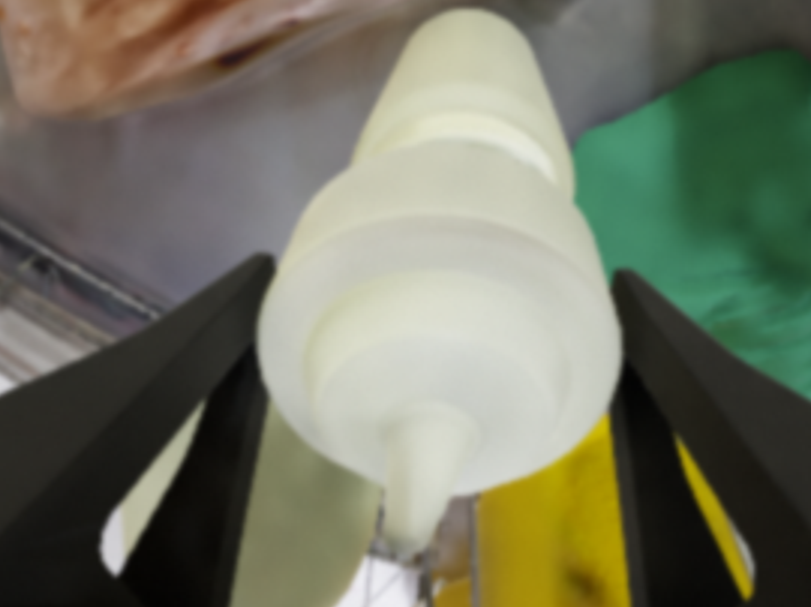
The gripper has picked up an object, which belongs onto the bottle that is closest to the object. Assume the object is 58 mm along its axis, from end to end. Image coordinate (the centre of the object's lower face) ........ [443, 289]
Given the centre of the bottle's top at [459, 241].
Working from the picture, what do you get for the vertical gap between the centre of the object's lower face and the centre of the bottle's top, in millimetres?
32 mm
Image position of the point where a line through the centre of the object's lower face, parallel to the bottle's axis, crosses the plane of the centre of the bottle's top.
[450, 210]
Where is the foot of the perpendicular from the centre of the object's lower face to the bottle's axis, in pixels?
[454, 324]
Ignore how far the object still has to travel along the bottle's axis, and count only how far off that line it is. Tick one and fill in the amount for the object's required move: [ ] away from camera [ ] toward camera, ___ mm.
Away from camera, 7 mm
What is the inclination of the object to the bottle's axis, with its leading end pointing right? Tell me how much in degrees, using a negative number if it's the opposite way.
0
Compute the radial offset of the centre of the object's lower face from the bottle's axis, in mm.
8 mm
